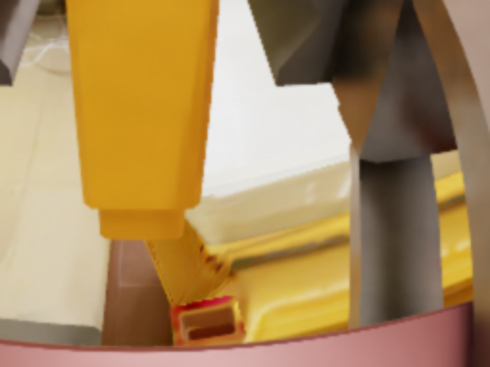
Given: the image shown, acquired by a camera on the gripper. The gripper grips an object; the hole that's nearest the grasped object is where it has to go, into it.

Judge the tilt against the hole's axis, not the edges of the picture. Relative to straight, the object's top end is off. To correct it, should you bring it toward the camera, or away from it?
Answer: toward
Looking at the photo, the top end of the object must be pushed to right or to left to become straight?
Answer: left
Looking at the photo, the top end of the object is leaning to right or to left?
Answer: right
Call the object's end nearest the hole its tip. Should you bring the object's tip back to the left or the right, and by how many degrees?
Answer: The right, 12°
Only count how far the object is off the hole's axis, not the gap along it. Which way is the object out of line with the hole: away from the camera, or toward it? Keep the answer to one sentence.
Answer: It is out of line away from the camera.
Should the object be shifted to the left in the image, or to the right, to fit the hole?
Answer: It should be shifted to the right.
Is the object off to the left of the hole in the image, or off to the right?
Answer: It's off to the left.
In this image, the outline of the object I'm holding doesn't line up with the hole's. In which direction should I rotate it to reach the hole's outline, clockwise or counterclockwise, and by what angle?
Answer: Counterclockwise, 4°.
